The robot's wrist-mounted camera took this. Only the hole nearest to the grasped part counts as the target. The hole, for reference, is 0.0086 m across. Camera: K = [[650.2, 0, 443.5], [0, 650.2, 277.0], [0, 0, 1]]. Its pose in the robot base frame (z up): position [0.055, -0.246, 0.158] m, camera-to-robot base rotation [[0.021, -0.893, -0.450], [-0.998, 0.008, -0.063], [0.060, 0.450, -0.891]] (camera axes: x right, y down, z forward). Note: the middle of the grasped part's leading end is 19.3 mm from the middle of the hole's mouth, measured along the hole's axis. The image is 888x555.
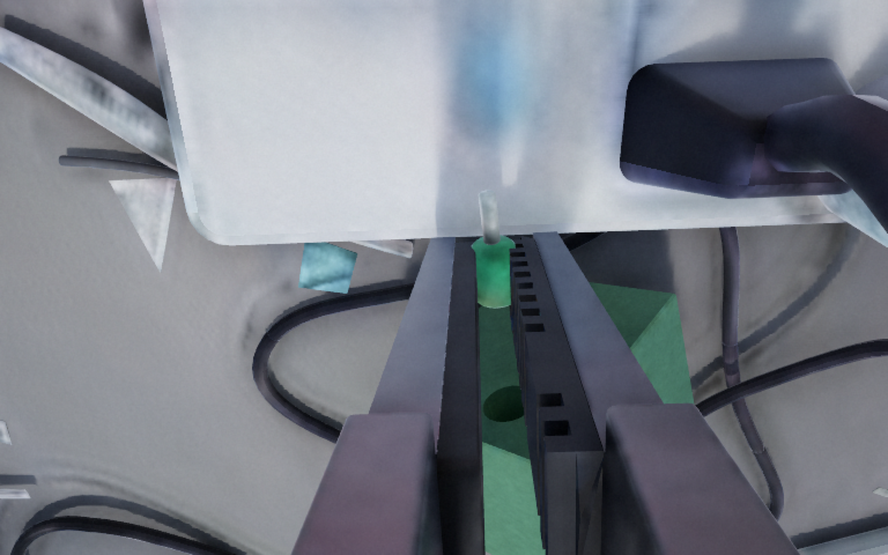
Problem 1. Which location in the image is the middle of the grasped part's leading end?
[497, 298]

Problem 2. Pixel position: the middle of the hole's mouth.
[508, 403]

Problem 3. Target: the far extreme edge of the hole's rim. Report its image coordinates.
[503, 387]

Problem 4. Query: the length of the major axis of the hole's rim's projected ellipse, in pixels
53 px

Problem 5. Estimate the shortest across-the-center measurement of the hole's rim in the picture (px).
34 px

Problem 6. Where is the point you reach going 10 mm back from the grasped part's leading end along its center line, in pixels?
[491, 236]

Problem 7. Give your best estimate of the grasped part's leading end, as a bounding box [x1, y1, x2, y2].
[474, 287, 521, 310]

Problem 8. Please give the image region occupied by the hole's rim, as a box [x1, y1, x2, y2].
[482, 385, 534, 422]

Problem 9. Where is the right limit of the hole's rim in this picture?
[534, 395]

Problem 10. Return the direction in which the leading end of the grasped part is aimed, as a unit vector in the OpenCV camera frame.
[0.13, 0.88, 0.45]

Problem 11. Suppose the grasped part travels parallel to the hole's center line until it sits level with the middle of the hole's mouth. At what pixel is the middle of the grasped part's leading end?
[529, 398]

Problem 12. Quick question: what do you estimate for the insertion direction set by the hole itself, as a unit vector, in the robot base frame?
[-0.95, -0.32, 0.00]

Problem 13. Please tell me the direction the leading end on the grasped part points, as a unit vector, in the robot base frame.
[-0.99, -0.15, 0.00]

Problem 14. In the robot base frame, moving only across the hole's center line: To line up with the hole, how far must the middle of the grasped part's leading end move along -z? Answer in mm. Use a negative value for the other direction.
0.2

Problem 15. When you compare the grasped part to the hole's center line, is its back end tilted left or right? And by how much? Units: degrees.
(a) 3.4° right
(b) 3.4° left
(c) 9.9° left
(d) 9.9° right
d

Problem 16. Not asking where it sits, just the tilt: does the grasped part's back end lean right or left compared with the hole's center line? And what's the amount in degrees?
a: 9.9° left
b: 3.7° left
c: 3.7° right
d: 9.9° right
d

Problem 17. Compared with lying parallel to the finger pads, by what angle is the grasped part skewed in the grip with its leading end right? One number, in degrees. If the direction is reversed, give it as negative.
3.6

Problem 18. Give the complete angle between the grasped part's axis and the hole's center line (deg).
9.9°
